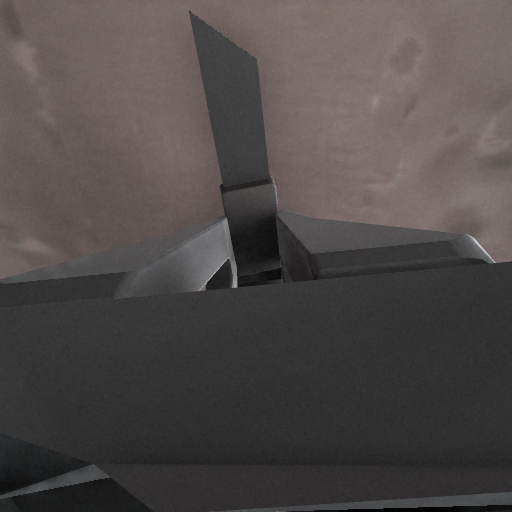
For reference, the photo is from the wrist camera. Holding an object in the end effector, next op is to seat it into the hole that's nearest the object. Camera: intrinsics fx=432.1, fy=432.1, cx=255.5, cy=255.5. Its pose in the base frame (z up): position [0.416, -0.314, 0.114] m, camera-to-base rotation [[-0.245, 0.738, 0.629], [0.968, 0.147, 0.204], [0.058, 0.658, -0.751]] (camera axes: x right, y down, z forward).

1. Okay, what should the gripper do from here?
Twist the object 6.6° clockwise, as seen from its back end. Then slide it straight in.
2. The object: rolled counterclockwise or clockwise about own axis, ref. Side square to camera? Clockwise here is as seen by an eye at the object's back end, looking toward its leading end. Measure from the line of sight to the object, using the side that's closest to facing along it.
counterclockwise
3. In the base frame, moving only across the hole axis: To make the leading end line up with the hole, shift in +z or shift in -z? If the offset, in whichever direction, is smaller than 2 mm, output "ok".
ok
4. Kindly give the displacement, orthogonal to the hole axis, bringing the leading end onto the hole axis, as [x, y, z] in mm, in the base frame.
[-0.1, 0.2, -0.6]
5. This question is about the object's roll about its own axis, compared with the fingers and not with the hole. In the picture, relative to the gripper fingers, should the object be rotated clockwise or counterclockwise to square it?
It should be rotated clockwise.
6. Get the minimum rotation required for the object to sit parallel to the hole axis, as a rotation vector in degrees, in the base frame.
[0, -1, -1]
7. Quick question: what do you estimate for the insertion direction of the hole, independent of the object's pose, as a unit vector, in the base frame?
[0.94, 0.34, 0.00]
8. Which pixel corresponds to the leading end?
[259, 267]
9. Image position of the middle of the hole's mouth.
[260, 269]
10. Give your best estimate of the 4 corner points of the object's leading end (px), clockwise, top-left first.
[235, 266], [280, 257], [284, 268], [237, 277]
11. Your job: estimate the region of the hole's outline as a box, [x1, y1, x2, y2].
[228, 254, 294, 285]
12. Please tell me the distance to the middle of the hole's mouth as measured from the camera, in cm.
13.1 cm
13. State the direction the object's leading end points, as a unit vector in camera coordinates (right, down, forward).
[0.11, 0.73, 0.67]
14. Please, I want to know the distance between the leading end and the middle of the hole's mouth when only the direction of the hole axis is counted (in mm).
1.3
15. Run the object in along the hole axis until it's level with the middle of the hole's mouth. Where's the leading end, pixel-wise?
[259, 270]
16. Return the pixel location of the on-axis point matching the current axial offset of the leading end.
[259, 266]
